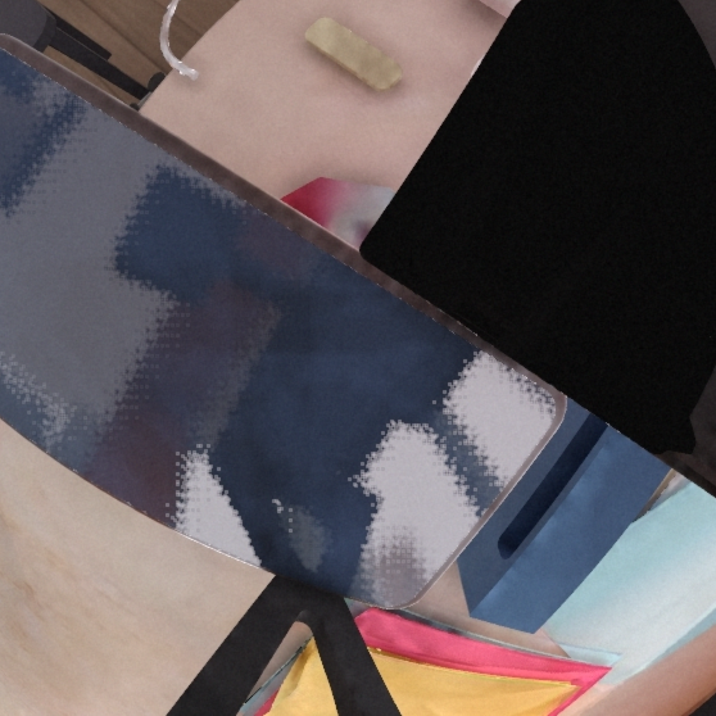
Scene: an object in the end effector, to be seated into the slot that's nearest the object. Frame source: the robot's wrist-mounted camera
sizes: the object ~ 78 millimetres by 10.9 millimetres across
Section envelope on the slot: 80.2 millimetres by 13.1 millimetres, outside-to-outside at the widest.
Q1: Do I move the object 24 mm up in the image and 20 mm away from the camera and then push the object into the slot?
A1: No. Tilt the object's back end 2° up in the image and 9° away from the camera, pivoting on its leading end. Then make that move, and guide it straight in.
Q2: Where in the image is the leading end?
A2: (482, 513)
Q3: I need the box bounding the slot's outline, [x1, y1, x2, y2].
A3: [495, 358, 646, 564]
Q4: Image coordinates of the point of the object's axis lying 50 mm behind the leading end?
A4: (299, 434)
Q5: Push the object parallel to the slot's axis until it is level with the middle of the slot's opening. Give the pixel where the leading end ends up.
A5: (566, 548)
